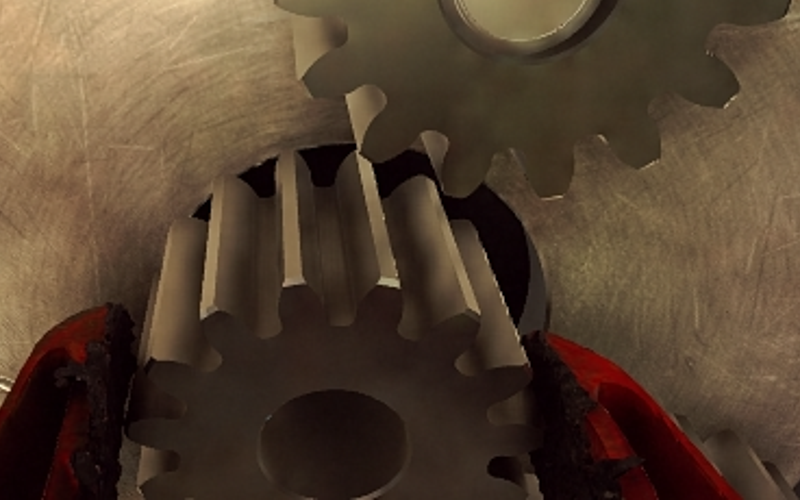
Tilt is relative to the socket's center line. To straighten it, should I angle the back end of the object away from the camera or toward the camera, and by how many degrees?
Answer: Toward the camera, 2 degrees
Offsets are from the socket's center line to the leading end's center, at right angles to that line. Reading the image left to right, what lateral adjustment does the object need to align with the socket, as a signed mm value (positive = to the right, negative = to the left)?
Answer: +3.5 mm
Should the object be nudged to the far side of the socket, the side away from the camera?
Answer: Yes
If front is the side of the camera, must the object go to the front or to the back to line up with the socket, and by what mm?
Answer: To the back, 5.4 mm.
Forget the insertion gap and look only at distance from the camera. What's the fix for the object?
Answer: Move it away from the camera.
